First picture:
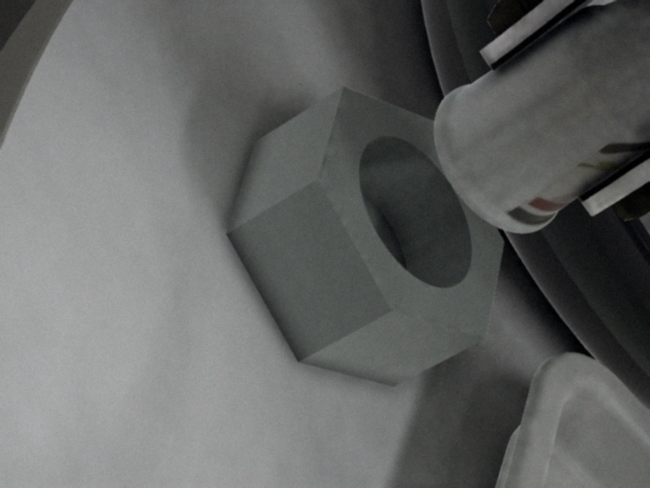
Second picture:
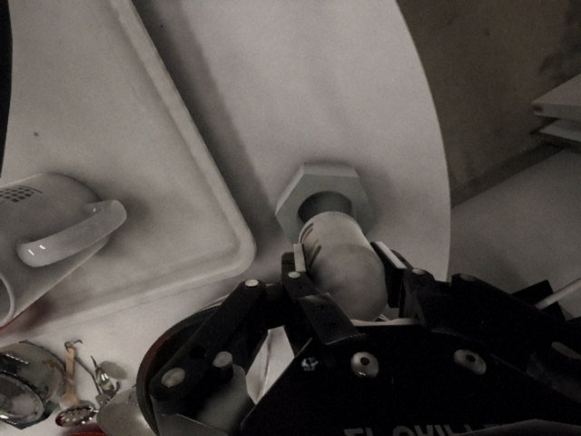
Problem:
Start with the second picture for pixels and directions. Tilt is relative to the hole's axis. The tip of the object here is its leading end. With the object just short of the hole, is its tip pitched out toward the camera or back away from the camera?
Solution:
Back away from the camera
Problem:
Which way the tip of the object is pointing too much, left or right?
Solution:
It points too much to the left.
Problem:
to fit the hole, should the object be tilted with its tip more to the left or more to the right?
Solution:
right
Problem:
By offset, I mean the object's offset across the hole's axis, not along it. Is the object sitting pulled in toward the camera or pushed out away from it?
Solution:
Pushed out away from the camera, 4.3 mm.
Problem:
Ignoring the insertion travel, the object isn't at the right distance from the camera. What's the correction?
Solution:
Bring it closer to the camera.
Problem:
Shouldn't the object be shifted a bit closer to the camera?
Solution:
Yes
